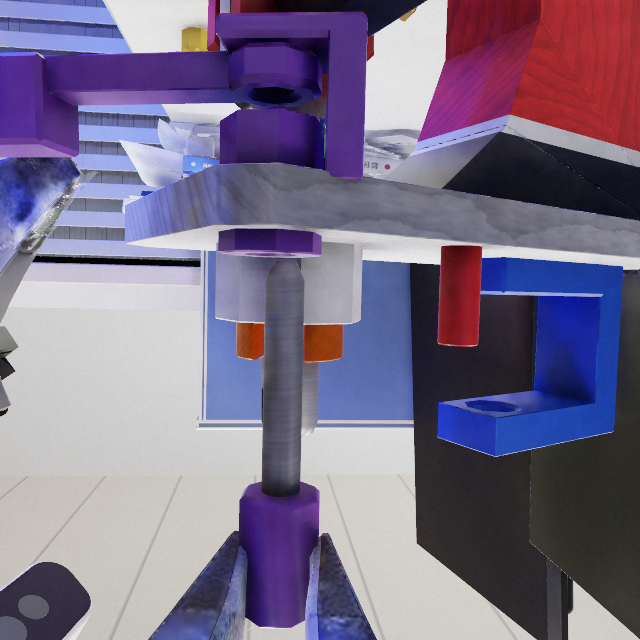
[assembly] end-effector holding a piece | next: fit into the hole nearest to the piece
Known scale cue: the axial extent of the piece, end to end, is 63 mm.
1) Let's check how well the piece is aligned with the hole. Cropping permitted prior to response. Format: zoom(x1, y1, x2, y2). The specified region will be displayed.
zoom(200, 240, 400, 440)
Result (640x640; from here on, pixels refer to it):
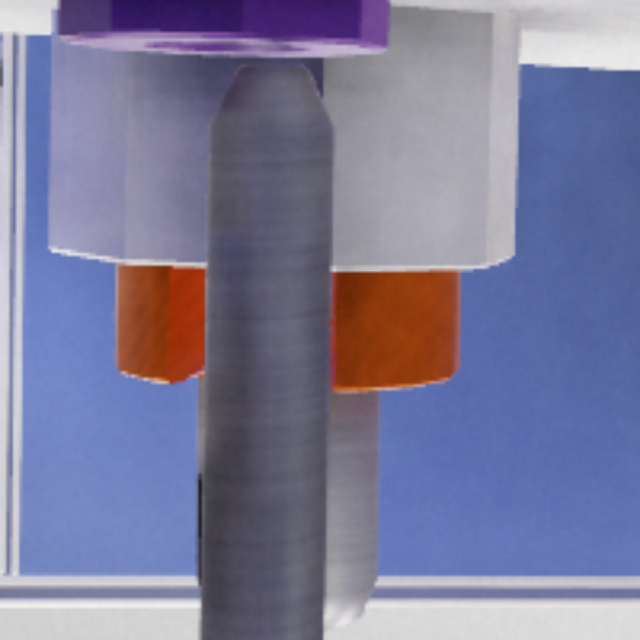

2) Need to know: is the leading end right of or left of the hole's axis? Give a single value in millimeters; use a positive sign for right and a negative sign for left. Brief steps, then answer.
Leading end at (273, 64), hole at (225, 47)
Gap along the axis ≈ 1.2 mm
Pushed straight in, it lands at (273, 42)
Its miss has a component of 48.1 px right
Scale that way ≈ 17.53 px/mm
Offset = 48.1 / 17.53 = 2.7 mm
Answer: 2.7

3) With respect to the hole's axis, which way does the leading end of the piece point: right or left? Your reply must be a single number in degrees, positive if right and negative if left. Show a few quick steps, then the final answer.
Leading end at (273, 64)
30 mm back along its center line: (262, 601)
If it were straight, that would be at (261, 598)
The difference has a component of 0.7 px right
At about 17.81 px/mm, that's 0.7 / 17.81 = 0.0 mm
Its rear end leans asin(0.0 / 30) = 0° that way
Answer: 0
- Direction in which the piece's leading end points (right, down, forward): [0.02, -1.00, -0.04]
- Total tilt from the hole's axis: 1°
